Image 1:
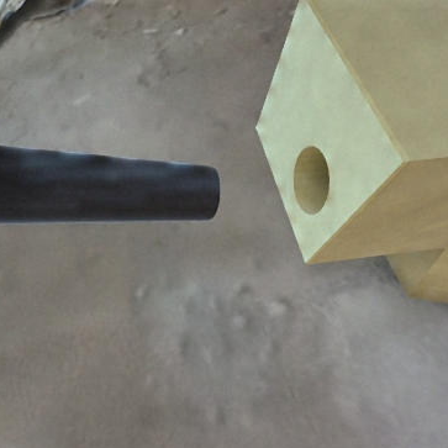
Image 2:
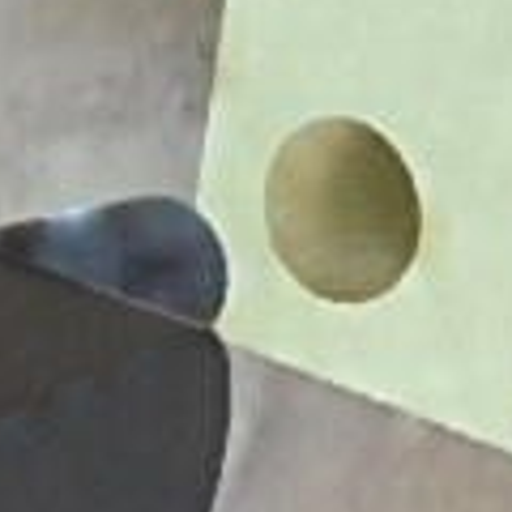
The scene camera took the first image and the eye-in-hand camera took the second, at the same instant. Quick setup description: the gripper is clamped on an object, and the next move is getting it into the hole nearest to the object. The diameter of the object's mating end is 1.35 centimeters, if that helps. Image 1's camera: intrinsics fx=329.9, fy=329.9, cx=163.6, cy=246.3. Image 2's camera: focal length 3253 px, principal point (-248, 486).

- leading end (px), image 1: (212, 193)
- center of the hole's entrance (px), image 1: (309, 181)
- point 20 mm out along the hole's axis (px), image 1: (222, 190)
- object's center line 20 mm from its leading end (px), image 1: (120, 190)
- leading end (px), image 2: (164, 270)
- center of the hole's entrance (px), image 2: (340, 211)
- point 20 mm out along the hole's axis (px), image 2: (184, 254)
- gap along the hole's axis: 22 mm
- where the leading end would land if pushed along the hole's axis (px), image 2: (340, 220)
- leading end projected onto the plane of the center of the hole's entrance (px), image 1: (310, 183)

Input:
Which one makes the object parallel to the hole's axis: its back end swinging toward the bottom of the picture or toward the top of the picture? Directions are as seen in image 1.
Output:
down

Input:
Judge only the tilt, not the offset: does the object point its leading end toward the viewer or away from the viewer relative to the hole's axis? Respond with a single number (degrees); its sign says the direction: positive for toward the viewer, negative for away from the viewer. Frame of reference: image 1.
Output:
-5

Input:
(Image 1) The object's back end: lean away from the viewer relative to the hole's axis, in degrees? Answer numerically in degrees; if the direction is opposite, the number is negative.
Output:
-5

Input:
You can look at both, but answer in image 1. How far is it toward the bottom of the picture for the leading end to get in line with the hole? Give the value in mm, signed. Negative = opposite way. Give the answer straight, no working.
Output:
-1

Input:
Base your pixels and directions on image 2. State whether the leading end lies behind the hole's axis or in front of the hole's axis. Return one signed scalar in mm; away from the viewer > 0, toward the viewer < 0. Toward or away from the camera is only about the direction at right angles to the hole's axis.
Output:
0

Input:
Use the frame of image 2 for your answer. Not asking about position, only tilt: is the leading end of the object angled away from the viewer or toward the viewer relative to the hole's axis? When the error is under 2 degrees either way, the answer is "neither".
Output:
away

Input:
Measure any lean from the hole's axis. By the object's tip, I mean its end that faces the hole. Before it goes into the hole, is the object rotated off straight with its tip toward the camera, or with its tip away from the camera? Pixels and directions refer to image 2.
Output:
It's rotated with its tip away from the camera.
